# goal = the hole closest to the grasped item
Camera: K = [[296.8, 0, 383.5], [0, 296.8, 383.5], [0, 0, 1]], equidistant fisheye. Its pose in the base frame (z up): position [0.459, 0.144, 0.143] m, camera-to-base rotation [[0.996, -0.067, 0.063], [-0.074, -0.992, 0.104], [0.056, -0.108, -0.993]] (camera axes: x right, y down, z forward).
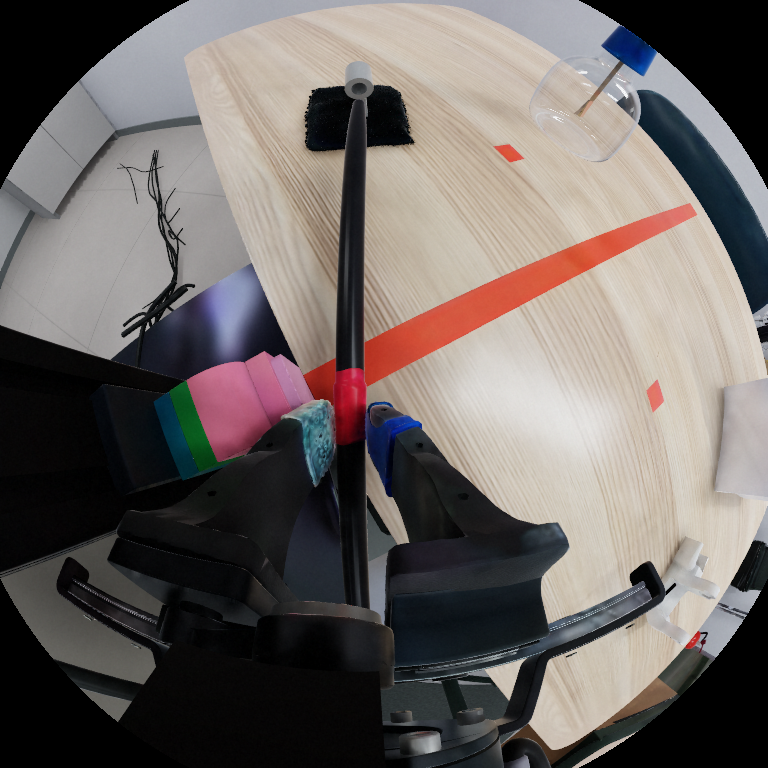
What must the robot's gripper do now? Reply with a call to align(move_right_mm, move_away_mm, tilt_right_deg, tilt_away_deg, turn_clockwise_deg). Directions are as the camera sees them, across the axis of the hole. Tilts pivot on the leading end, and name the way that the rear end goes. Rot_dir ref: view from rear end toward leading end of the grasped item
align(0.6, 0.0, 4, -4, 0)
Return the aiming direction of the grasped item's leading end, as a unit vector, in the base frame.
[0.06, 1.00, 0.06]
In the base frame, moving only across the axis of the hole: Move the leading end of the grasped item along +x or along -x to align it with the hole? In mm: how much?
+x, 0.6 mm
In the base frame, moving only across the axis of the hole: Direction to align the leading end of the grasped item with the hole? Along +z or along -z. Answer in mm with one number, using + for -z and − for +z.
-0.1
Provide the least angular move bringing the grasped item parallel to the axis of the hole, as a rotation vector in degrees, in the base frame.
[-4, 0, 3]
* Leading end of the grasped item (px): (359, 101)
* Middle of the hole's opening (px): (359, 88)
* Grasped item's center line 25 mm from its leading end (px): (357, 122)
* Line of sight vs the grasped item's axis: 33 deg
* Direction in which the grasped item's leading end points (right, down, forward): [-0.01, -1.00, 0.04]
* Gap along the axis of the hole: 21.2 mm
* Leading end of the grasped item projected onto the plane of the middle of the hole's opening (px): (358, 88)
